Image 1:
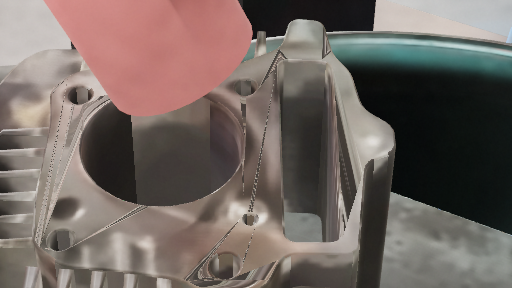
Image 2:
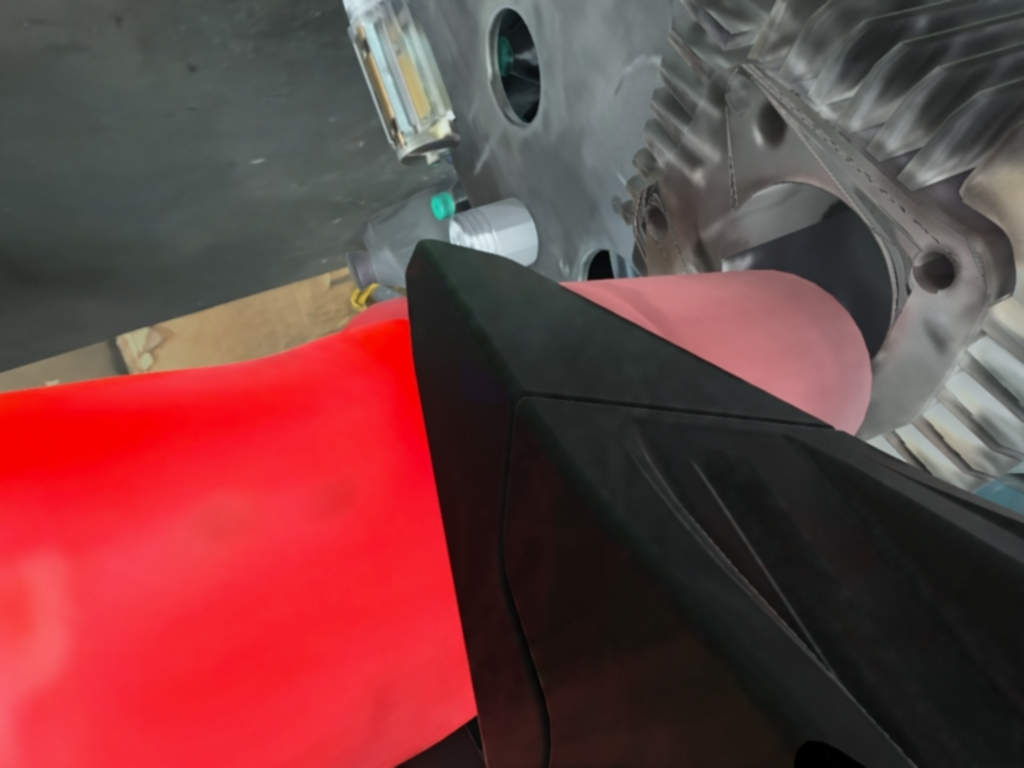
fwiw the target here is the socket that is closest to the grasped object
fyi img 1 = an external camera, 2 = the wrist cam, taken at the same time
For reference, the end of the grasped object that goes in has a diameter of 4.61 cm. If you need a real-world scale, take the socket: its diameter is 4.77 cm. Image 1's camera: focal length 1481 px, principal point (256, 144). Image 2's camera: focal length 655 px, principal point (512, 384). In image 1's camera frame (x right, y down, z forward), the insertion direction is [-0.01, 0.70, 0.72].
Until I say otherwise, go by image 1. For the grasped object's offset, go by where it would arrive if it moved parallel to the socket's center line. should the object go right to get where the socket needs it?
no

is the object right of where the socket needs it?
yes

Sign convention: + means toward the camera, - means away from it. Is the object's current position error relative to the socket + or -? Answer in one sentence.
The error is -.

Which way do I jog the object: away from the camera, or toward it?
toward

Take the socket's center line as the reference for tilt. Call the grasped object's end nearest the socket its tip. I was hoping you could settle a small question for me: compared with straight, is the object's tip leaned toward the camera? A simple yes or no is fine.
Yes

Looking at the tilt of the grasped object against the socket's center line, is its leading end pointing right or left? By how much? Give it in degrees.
Right, 26°

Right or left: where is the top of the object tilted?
left

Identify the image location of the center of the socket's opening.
(162, 144)

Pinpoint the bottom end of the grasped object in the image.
(181, 61)

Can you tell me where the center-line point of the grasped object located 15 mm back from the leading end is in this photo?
(156, 22)

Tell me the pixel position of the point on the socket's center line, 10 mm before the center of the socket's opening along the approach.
(161, 120)

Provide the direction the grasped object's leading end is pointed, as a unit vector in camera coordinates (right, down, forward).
[0.43, 0.71, 0.56]

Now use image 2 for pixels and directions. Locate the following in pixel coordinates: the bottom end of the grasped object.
(755, 375)

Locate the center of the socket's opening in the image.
(794, 287)

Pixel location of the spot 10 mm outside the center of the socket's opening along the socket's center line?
(762, 300)

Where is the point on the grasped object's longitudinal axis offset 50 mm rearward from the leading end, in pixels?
(635, 421)

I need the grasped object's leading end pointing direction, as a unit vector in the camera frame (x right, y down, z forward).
[0.67, -0.16, 0.73]

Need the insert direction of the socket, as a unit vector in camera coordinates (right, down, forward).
[0.87, -0.35, 0.35]

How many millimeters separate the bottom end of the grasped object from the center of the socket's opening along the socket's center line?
21.0 mm

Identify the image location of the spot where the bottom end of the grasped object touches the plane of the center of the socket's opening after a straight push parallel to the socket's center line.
(822, 344)

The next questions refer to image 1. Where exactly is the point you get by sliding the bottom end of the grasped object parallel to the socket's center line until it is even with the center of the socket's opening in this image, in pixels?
(182, 112)
